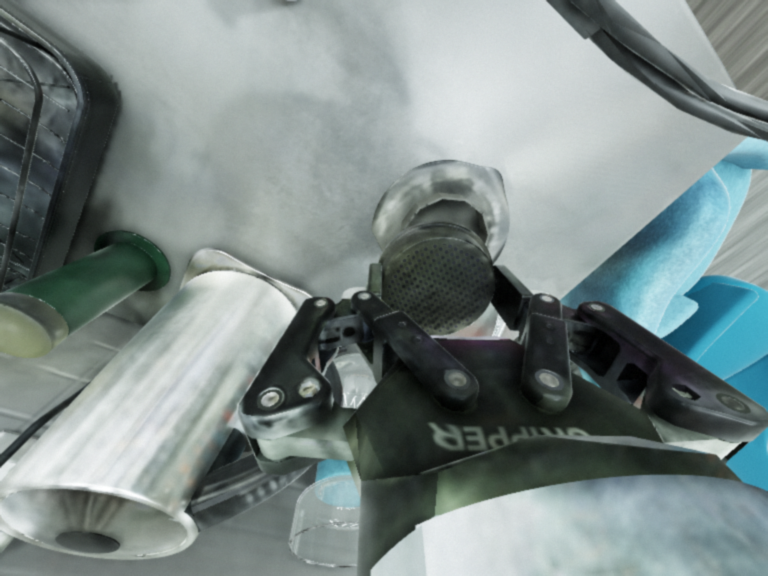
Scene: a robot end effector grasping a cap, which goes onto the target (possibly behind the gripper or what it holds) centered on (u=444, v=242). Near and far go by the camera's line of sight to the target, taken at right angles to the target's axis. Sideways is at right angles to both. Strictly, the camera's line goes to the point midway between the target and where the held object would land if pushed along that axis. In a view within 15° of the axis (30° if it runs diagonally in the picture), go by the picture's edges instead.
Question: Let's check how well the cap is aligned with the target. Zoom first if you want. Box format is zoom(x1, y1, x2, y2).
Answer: zoom(330, 110, 570, 350)
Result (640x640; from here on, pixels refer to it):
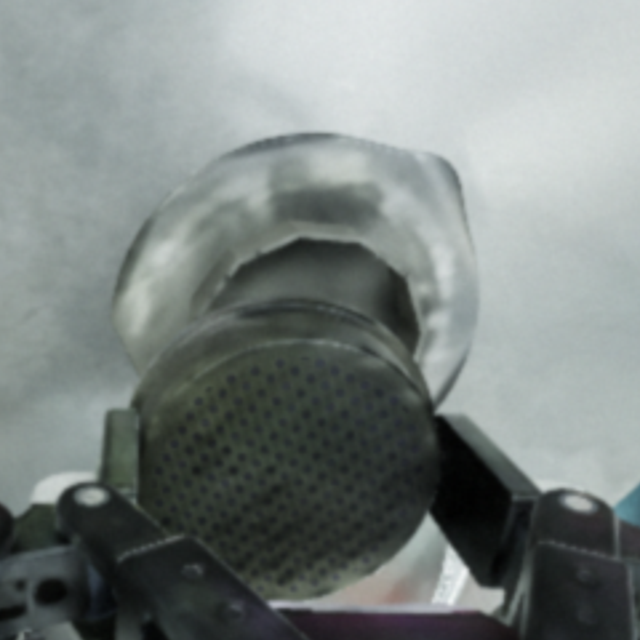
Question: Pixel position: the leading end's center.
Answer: (273, 446)
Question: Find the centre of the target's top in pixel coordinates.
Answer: (306, 353)
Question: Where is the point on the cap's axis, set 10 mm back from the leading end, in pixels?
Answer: (281, 467)
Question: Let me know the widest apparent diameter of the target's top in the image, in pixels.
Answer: 248
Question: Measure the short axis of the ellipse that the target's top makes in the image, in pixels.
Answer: 214
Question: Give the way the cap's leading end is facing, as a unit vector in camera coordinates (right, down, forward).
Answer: [-0.01, -0.50, 0.87]
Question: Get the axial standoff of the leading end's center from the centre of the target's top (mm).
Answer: 27.3
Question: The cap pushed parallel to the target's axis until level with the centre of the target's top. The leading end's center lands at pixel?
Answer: (254, 400)
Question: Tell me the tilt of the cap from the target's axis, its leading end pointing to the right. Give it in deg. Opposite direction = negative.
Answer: 1
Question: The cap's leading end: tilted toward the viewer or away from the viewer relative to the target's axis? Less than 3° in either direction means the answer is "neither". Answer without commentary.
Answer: neither
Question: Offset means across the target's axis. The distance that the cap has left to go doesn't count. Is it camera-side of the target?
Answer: No.
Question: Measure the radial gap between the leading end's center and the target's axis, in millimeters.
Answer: 18.5
